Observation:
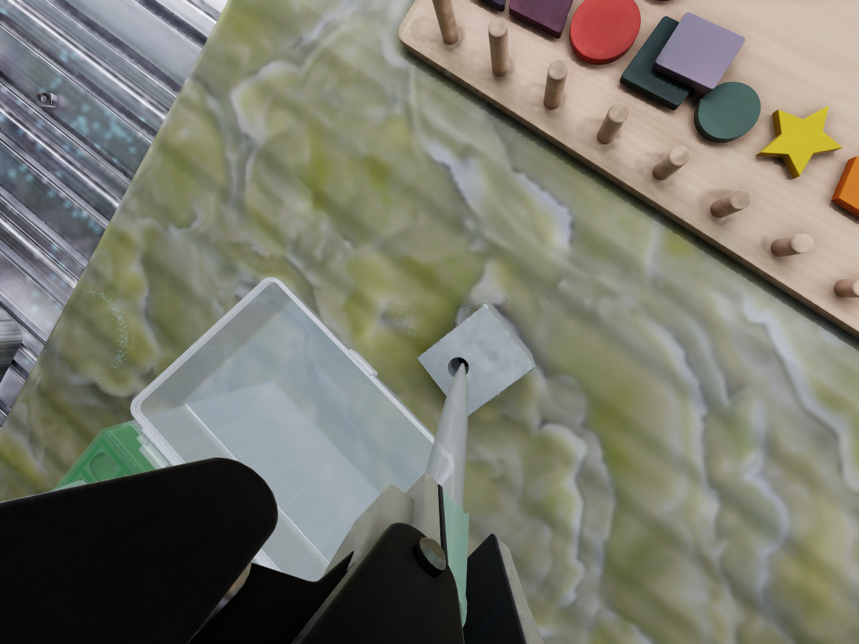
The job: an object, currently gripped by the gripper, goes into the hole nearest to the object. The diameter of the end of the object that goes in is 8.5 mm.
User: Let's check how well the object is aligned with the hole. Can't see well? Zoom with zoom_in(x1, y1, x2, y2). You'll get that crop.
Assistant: zoom_in(420, 300, 520, 400)
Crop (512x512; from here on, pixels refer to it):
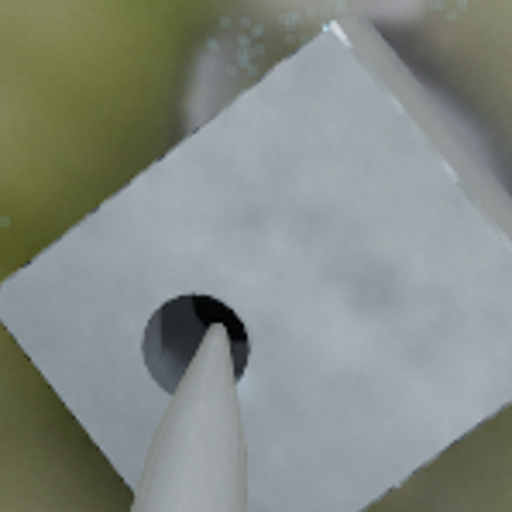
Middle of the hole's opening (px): x=195, y=347
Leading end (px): x=217, y=332
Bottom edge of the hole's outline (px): x=195, y=401
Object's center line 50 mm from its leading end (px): x=190, y=509
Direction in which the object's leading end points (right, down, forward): [0.12, -0.19, 0.97]
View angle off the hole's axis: 12 deg

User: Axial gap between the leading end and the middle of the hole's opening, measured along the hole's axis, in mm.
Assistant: Can't tell exactly when looking along the axis: about 0 to 23 mm. A look from the side would settle it.
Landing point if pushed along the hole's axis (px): x=223, y=324
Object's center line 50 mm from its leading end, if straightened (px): x=139, y=429
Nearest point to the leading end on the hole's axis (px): x=188, y=356

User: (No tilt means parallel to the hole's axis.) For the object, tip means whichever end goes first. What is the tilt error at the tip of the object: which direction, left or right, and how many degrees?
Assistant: Left, 5°

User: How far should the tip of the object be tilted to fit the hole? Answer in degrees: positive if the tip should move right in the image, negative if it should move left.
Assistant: +5°

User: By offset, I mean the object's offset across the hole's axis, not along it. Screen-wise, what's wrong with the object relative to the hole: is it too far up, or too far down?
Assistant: It's too far up on the screen.

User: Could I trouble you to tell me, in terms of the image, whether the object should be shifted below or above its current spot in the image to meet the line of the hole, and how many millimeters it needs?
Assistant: Below, 3 mm

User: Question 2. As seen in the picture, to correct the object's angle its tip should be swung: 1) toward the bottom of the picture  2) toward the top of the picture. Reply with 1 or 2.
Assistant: 1

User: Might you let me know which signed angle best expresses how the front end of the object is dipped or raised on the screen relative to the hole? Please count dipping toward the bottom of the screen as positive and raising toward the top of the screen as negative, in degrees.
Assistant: -7°
